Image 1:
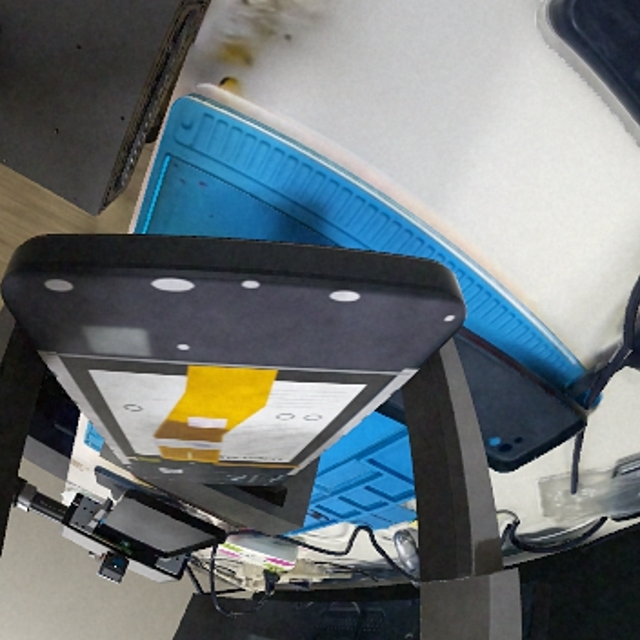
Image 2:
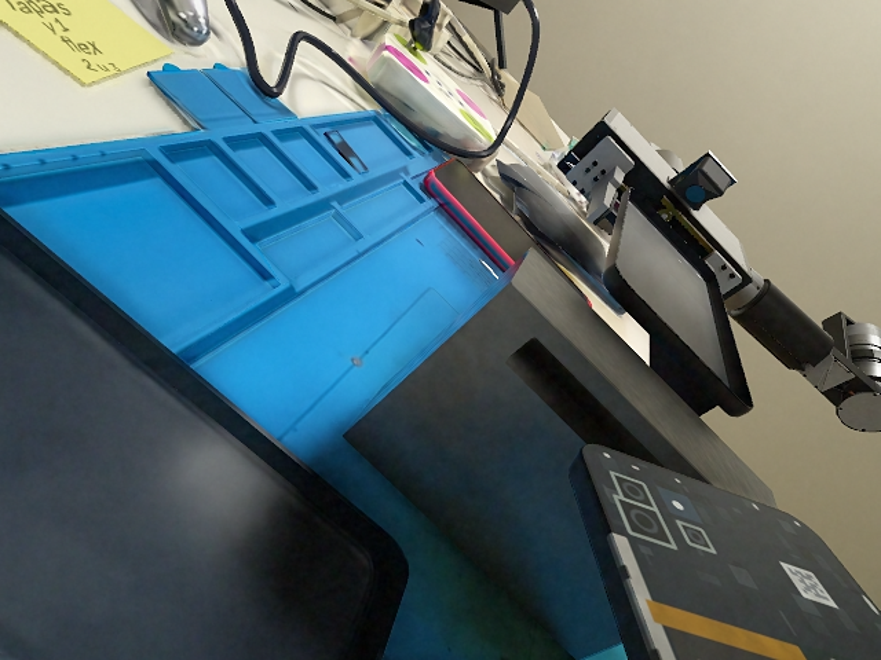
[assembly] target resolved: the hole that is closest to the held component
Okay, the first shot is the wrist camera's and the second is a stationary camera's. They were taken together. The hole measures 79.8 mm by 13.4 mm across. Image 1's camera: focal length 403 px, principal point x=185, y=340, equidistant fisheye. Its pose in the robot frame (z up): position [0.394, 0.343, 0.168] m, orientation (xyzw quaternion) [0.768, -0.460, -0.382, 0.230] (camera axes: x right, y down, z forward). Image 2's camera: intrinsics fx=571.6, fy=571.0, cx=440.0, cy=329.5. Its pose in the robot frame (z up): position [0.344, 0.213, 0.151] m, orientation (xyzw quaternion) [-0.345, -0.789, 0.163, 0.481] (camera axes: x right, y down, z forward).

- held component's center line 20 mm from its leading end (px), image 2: x=721, y=545
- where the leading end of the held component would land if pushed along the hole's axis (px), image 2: x=681, y=445
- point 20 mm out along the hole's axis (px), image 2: x=605, y=477
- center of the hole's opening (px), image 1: x=227, y=471
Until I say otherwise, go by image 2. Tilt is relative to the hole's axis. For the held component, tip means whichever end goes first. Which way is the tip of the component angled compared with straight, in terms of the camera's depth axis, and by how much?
Toward the camera, 4°
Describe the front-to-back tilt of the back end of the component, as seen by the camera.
Leaning away from the camera
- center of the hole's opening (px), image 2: x=608, y=438
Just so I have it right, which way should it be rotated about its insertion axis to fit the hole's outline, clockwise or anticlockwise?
Clockwise
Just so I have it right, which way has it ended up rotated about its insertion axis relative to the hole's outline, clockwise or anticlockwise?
Anticlockwise
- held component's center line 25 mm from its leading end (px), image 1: x=209, y=466
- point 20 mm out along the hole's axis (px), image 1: x=241, y=462
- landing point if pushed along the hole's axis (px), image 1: x=194, y=485
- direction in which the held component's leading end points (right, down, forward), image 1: [0.02, 0.49, 0.87]
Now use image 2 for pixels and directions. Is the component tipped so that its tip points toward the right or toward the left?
Its tip points toward the left.
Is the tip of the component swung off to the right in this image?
No.
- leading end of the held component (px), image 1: x=207, y=476
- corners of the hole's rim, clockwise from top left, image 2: x=503, y=361, x=534, y=336, x=713, y=515, x=677, y=533
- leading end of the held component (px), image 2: x=687, y=488
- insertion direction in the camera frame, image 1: [-0.28, 0.53, 0.80]
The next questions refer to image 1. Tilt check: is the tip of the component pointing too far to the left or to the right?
right
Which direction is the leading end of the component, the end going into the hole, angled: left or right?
right
